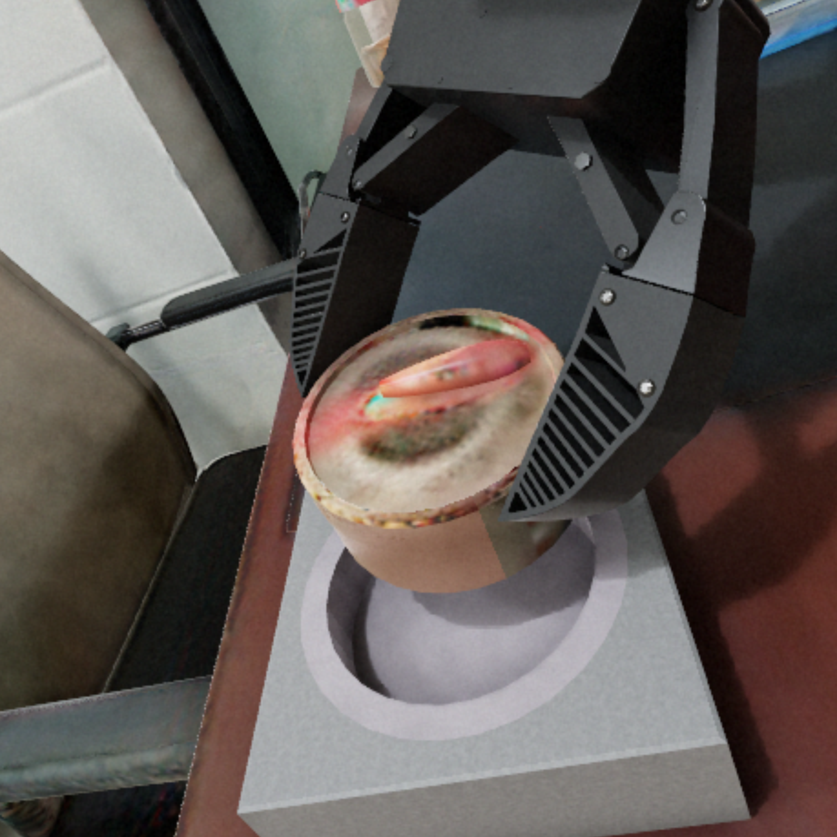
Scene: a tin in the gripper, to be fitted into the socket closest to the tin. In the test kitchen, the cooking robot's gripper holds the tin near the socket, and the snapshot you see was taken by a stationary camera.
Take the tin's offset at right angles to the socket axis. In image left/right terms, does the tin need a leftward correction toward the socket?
Yes

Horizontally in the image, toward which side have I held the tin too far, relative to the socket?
The right.

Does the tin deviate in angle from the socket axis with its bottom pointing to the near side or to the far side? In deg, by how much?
Far side, 8.1°

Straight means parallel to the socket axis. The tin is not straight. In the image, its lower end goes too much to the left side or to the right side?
left

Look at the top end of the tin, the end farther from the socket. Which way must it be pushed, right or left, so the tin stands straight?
Left

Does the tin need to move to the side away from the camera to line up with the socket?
No

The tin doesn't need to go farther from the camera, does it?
No, it doesn't.

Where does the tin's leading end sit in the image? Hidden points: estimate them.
(456, 475)

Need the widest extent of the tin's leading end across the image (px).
259 px

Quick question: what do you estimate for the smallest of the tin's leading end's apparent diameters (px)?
203 px

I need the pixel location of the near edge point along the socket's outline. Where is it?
(509, 685)

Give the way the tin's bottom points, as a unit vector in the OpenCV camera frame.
[0.31, 0.74, 0.59]

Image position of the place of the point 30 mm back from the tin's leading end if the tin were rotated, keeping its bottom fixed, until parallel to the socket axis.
(420, 400)

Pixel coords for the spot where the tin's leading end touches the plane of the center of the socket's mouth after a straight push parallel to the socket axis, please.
(466, 496)
